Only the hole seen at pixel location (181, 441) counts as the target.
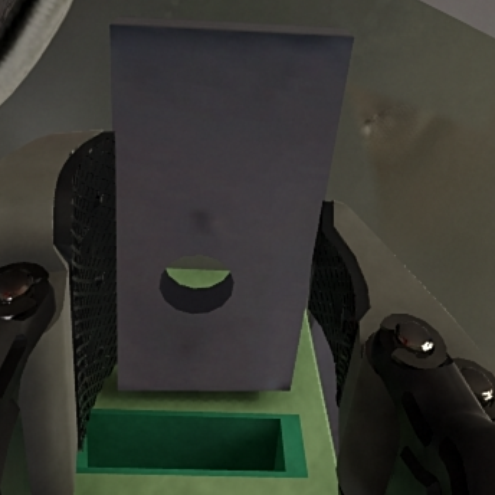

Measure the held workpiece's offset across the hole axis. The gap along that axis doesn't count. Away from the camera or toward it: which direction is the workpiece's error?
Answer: Away from the camera.
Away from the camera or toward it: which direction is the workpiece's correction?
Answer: Toward the camera.
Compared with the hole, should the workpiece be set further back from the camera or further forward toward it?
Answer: Further forward
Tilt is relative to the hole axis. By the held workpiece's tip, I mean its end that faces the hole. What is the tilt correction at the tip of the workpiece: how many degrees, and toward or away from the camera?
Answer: 4° toward the camera
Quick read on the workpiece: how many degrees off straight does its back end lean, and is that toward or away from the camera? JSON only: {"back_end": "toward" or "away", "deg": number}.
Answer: {"back_end": "toward", "deg": 4}
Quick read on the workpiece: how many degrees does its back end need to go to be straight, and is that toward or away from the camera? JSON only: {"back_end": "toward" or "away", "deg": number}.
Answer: {"back_end": "away", "deg": 4}
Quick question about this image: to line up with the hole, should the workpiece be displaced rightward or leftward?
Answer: It should be displaced leftward.
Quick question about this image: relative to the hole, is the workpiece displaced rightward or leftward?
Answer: It's displaced rightward.
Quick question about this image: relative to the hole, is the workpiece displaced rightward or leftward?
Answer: It's displaced rightward.
